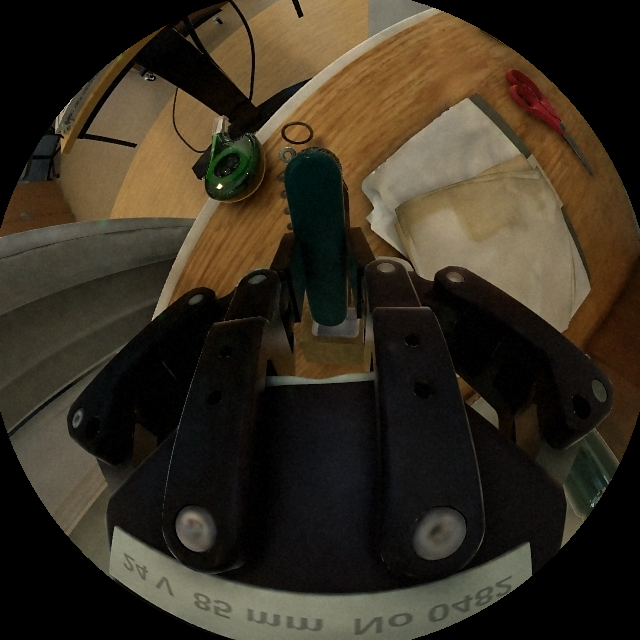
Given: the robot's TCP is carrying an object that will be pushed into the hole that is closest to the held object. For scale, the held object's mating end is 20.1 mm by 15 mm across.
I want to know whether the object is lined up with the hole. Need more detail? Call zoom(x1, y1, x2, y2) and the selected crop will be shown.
zoom(270, 170, 450, 350)
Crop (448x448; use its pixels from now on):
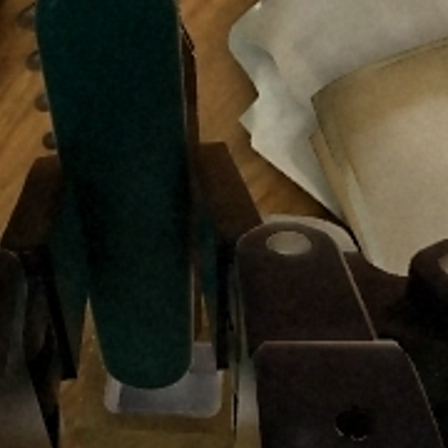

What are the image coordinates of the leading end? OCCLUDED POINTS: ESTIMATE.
[151, 368]

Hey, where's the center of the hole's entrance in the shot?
[164, 376]

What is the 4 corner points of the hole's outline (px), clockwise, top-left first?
[118, 342], [218, 345], [216, 414], [106, 409]

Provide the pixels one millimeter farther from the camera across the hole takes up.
3.4

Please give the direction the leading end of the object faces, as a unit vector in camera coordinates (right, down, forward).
[0.11, 0.62, 0.77]

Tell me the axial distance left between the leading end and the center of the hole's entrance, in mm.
4.1

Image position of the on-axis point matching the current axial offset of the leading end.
[164, 366]

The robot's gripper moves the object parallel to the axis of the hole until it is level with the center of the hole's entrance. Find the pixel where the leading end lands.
[152, 379]

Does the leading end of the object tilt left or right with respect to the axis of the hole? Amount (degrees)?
1° right

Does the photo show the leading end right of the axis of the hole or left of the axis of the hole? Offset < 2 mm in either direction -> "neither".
Left

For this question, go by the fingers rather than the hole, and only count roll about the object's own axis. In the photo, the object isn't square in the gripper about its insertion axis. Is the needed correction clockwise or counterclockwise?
Counterclockwise

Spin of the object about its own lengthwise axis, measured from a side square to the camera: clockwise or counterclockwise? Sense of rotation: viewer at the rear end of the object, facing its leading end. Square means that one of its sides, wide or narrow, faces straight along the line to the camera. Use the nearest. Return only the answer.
Clockwise

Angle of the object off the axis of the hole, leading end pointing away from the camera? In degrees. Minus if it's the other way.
-2

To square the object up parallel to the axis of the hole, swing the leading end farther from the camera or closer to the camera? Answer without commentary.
Farther
